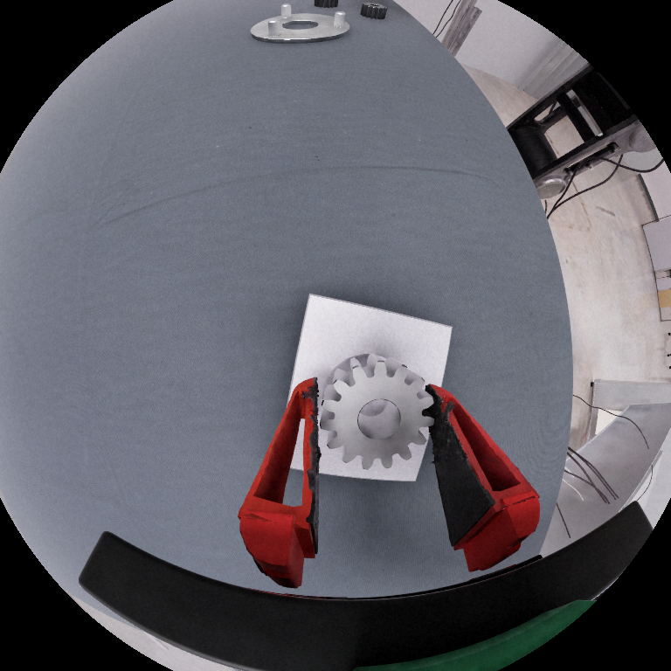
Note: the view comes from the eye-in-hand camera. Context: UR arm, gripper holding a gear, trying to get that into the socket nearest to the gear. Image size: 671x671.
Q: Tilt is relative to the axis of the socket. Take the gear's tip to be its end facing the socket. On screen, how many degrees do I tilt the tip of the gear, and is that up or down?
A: 3.0°, down
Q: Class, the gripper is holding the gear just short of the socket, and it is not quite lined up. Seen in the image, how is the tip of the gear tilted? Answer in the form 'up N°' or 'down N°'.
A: up 3.0°
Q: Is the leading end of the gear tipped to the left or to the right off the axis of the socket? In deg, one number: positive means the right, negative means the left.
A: +6.4
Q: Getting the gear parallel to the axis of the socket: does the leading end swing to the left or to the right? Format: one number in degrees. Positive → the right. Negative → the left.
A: -6.4
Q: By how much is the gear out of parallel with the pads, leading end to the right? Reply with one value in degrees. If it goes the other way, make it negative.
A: +0.2
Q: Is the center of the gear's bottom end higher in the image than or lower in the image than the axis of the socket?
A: Higher
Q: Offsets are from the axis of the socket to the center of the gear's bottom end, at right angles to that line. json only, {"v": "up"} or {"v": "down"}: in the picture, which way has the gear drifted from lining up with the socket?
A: {"v": "up"}
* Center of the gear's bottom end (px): (371, 400)
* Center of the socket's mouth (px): (366, 397)
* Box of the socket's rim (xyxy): [322, 353, 407, 438]
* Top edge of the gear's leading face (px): (372, 353)
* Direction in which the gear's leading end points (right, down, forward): [0.02, -0.02, 1.00]
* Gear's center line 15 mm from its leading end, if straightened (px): (379, 408)
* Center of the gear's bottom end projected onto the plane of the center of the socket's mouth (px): (364, 393)
